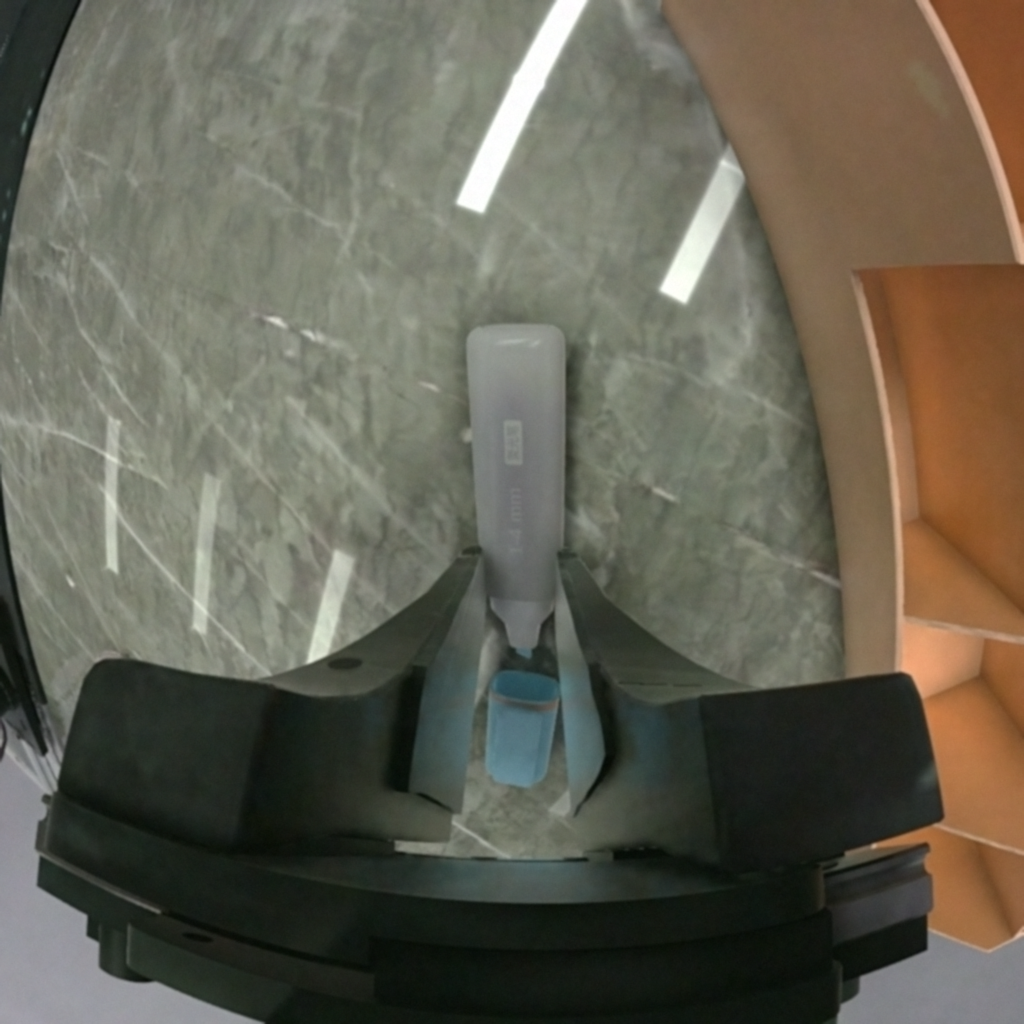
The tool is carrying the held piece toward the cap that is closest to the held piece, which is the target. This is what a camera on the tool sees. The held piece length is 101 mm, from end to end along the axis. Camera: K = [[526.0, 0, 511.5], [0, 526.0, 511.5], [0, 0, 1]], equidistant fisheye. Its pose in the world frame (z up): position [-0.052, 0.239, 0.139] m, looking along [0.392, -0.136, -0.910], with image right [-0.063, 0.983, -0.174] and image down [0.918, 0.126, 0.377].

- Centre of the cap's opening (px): (525, 686)
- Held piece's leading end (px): (526, 656)
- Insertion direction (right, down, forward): [-0.06, 0.92, 0.39]
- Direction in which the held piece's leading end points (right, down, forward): [0.03, 0.89, 0.46]
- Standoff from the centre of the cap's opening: 11.2 mm
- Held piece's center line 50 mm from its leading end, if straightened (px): (540, 513)
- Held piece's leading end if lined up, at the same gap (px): (528, 661)
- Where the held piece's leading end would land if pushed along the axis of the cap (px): (523, 682)
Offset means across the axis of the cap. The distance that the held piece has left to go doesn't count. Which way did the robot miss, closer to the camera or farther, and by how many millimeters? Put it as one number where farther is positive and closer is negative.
+2.3 mm
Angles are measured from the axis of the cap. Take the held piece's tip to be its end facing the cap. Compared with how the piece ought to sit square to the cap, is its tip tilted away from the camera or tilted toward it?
Away from the camera
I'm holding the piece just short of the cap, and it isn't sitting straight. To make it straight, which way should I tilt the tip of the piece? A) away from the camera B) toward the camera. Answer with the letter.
B
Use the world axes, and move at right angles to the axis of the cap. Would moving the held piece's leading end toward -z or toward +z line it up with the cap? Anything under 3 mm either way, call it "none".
none
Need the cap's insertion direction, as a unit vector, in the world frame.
[1.00, 0.00, 0.00]
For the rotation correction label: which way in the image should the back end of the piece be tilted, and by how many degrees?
Right, 5°
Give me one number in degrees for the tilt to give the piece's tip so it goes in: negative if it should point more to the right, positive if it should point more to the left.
+5°
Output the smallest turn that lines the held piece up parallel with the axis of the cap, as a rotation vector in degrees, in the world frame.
[0, -5, -5]
